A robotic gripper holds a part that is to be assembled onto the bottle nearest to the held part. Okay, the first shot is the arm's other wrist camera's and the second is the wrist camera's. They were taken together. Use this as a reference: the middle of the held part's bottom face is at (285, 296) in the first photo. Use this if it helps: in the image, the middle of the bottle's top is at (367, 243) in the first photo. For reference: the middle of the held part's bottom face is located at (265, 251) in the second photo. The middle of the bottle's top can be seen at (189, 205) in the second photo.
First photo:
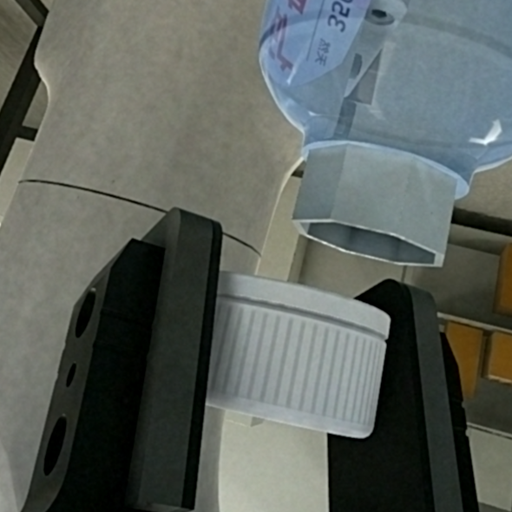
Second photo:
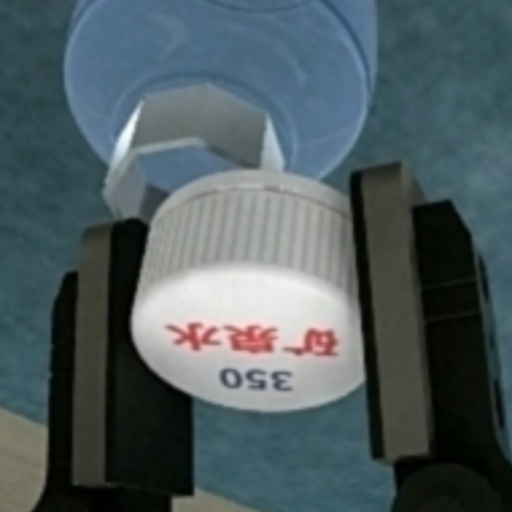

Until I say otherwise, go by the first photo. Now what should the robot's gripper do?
Swing the part's tail end 3° left, pivoting on its leading end. Shift the part 11 mm right and 8 mm away from the camera. Then push it straight on.
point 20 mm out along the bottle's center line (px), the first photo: (341, 366)
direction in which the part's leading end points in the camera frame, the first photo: [0.20, -0.89, 0.41]
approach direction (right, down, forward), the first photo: [0.25, -0.89, 0.38]
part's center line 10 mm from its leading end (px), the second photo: (258, 309)
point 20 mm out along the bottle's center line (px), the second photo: (168, 304)
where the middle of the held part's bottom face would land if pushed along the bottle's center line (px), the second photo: (273, 191)
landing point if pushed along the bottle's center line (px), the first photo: (304, 218)
